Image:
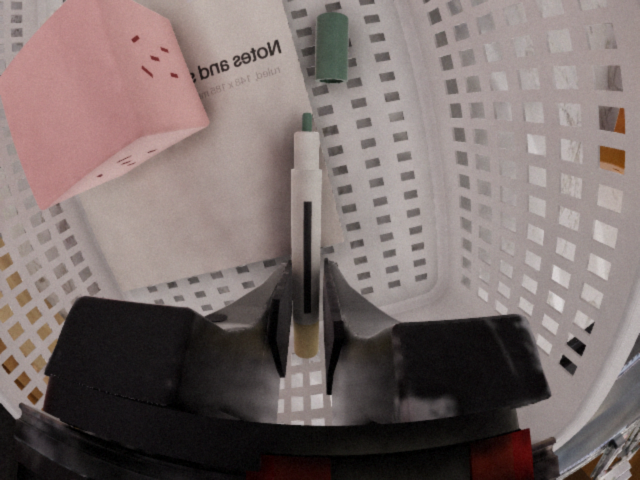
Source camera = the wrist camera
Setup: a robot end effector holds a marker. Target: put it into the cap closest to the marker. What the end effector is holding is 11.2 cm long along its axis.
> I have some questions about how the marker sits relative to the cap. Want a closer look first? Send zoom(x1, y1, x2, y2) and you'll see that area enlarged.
zoom(210, 30, 360, 180)
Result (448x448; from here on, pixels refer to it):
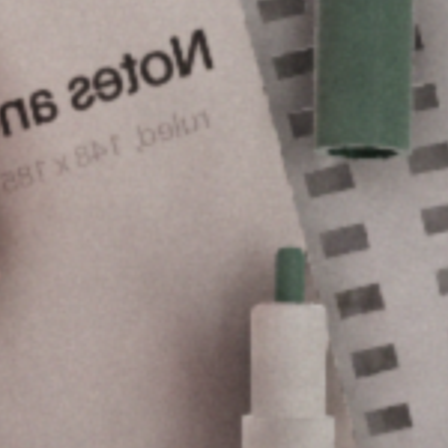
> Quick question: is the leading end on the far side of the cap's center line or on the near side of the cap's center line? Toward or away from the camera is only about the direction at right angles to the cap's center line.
Near side
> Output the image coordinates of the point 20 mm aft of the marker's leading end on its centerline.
(288, 393)
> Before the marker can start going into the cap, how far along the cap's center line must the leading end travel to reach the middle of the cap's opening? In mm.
14 mm
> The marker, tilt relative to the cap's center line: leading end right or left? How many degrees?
0.0°
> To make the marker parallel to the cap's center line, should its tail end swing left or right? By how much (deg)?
0.0°
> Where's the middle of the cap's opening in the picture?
(362, 152)
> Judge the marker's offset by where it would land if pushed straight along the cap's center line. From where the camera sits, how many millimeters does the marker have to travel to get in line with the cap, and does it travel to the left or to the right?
10 mm, to the right
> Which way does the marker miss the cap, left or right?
left
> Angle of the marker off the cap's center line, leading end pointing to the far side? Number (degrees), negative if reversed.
2.7
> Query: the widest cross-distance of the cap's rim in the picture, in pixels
73 px
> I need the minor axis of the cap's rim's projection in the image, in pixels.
11 px
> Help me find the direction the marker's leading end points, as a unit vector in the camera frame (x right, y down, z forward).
[0.02, -0.95, -0.31]
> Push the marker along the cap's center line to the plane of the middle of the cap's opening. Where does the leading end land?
(291, 141)
